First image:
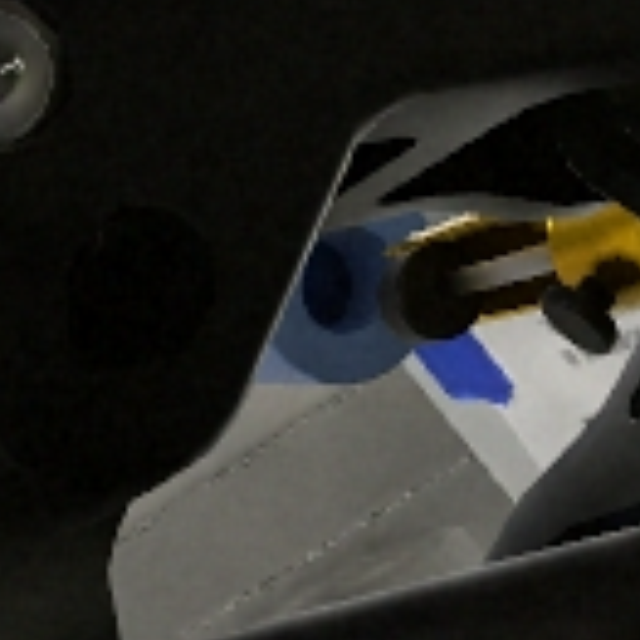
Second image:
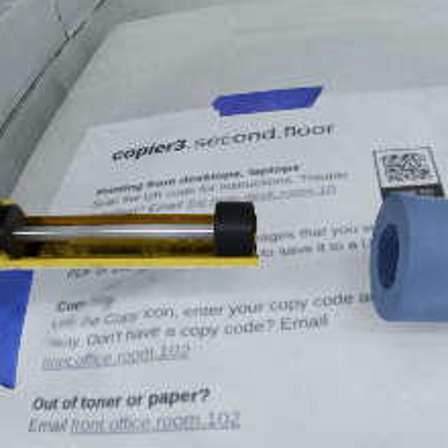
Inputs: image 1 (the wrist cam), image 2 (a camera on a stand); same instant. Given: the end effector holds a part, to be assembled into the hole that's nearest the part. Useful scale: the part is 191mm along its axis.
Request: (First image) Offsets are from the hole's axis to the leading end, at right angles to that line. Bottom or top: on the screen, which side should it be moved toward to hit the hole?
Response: top

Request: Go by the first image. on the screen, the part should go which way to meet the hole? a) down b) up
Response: b

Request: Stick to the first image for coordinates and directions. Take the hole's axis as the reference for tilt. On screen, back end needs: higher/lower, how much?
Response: Lower, 3°

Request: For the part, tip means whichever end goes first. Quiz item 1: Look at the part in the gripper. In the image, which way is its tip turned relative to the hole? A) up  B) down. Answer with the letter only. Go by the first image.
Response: B
